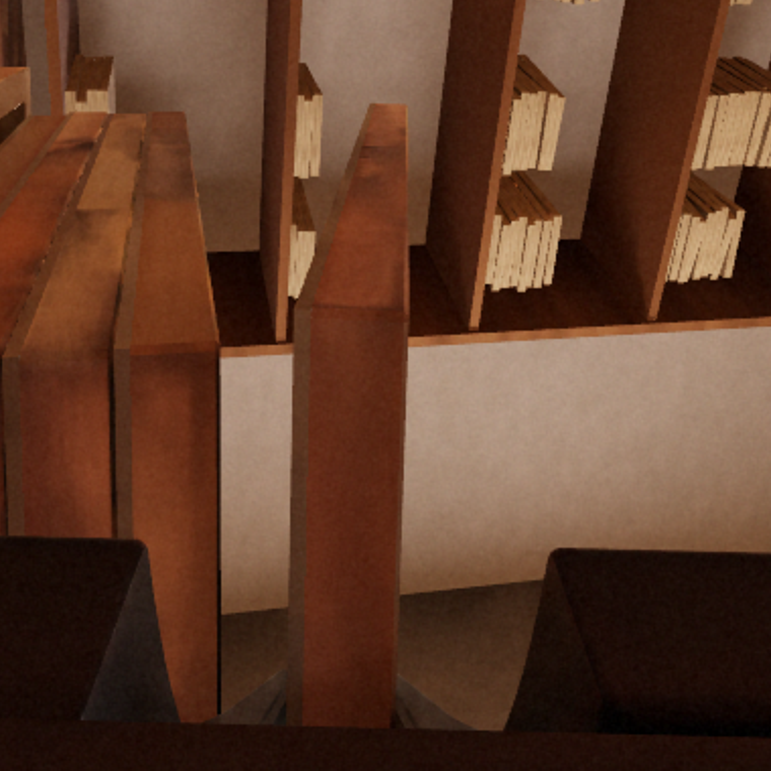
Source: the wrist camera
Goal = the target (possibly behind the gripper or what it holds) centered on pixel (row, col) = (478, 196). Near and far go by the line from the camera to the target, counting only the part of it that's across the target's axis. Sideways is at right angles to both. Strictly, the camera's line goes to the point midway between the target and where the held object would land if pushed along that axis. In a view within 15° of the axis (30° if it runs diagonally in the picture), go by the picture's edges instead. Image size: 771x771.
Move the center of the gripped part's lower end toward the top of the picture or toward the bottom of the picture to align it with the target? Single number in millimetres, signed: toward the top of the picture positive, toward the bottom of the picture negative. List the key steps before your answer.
Leading end at [343, 472], target at [196, 478]
Gap along the axis ≈ 35.3 mm
Pushed straight on, it lands at [198, 484]
Its miss has a component of 6.5 px toward the bottom of the picture
Scale that way ≈ 4.29 px/mm
Offset = 6.5 / 4.29 = 1.5 mm
=> +1.5
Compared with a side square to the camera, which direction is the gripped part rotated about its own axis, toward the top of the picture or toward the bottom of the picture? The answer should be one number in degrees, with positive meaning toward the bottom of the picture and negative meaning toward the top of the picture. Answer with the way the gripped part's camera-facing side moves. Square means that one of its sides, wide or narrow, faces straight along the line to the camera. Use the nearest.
+28
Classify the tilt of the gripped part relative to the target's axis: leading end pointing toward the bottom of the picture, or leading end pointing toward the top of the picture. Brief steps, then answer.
Leading end at [343, 472]
10 mm back along its center line: [383, 475]
If it were straight, that would be at [382, 469]
The difference has a component of 5.7 px toward the bottom of the picture
At about 4.32 px/mm, that's 5.7 / 4.32 = 1.3 mm
Its tail end leans asin(1.3 / 10) = 7° that way, so its leading end points toward the top of the picture
=> Up
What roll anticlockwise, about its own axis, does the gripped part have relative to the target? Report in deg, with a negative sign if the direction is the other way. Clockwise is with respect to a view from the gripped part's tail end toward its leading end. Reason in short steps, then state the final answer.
Across its leading end, its midline runs from [335, 763] to [351, 154]
Matched to the target, that would run from [336, 759] to [350, 155]
So it's rolled about 1° clockwise
=> -1
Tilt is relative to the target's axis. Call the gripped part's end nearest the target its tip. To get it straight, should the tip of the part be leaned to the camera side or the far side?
Lean it 13° to the camera side.
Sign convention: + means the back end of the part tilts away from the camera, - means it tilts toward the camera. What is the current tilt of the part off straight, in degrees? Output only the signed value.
-13
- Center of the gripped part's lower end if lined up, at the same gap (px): [330, 467]
